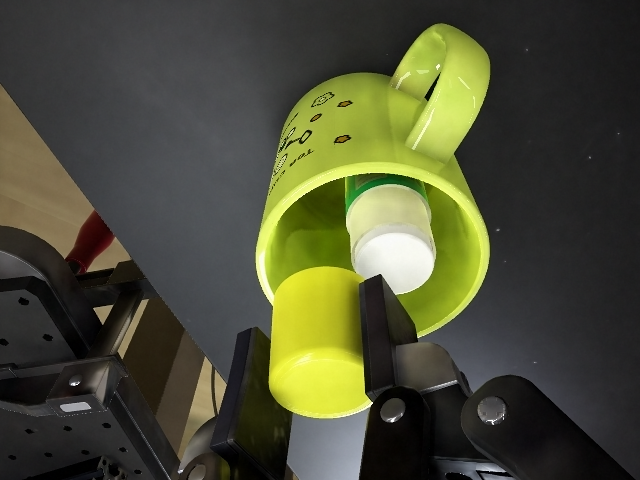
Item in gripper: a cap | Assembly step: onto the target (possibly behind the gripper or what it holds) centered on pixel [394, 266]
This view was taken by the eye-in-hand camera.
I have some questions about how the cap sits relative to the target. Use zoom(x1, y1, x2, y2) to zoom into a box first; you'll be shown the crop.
zoom(120, 110, 470, 460)
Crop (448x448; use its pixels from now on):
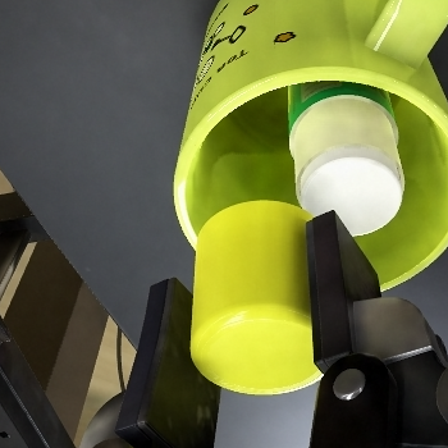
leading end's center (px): (262, 247)
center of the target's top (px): (351, 200)
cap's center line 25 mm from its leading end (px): (265, 338)
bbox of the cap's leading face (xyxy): [196, 199, 328, 288]
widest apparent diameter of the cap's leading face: 132 px
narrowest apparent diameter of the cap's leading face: 89 px
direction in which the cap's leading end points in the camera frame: [-0.02, -0.66, 0.75]
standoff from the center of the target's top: 12.7 mm
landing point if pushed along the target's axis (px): (263, 212)
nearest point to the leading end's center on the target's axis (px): (356, 235)
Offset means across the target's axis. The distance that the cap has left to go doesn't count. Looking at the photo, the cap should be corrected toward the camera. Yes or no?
Yes
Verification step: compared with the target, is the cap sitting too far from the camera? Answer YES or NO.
YES
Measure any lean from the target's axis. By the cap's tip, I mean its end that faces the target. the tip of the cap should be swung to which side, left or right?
right
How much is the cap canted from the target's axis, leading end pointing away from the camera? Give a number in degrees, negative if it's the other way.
-5
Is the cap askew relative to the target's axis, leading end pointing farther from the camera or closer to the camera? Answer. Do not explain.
closer
